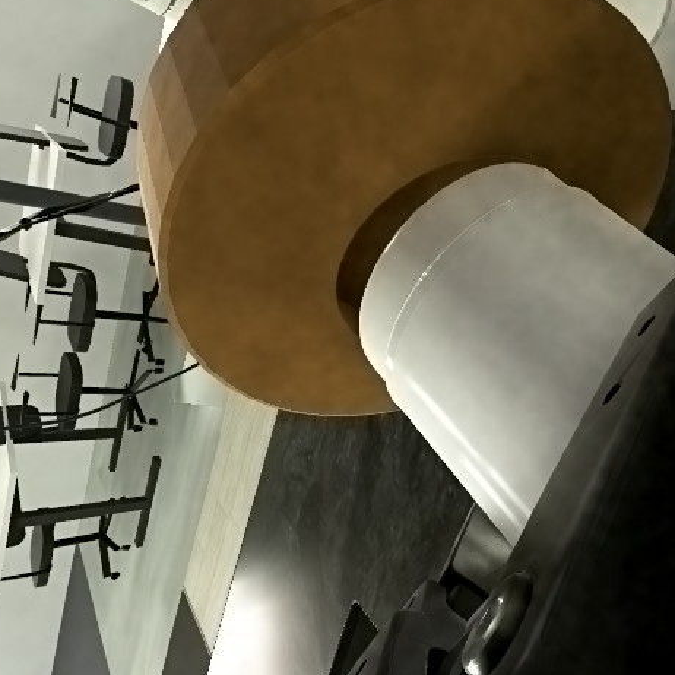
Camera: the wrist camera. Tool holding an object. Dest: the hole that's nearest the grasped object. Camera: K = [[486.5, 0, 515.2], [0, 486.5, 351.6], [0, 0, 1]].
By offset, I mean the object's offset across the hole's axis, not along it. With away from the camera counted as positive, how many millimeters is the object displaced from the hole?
-3.9 mm
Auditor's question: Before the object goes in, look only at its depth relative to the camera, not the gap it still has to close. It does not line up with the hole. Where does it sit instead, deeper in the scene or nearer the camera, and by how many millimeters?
Nearer the camera, 3.9 mm
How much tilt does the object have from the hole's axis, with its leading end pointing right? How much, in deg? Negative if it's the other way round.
-11.9
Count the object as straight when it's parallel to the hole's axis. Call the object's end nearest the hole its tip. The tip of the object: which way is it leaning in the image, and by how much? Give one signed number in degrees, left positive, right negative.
11.9°
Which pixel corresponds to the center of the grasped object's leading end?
(469, 278)
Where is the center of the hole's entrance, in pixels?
(463, 269)
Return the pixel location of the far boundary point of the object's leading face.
(499, 328)
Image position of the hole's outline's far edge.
(498, 324)
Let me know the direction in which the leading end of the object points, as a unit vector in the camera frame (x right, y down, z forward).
[-0.65, -0.64, 0.40]
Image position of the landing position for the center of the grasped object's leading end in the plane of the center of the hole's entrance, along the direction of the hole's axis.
(458, 262)
